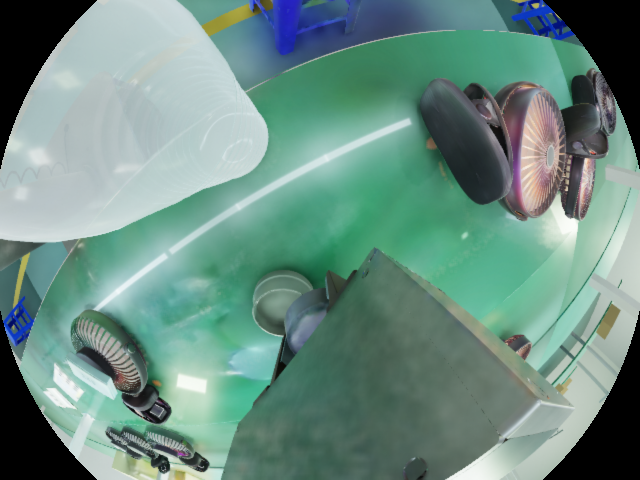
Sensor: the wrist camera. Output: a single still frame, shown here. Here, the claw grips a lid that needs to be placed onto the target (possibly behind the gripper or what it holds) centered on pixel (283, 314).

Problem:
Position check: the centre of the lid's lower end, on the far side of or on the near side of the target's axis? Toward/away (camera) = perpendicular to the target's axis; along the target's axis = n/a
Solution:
near side
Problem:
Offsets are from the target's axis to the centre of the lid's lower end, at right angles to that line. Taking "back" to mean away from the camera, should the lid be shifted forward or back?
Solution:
back
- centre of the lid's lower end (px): x=322, y=319
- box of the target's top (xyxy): [252, 287, 315, 336]
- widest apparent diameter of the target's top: 63 px
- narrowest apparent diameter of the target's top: 49 px
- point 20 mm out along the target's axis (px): x=283, y=328
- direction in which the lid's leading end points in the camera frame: [-0.23, -0.31, 0.92]
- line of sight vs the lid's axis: 41 deg
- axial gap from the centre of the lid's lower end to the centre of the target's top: 22.4 mm
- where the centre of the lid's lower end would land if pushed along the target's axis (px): x=319, y=304
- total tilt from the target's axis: 7 deg
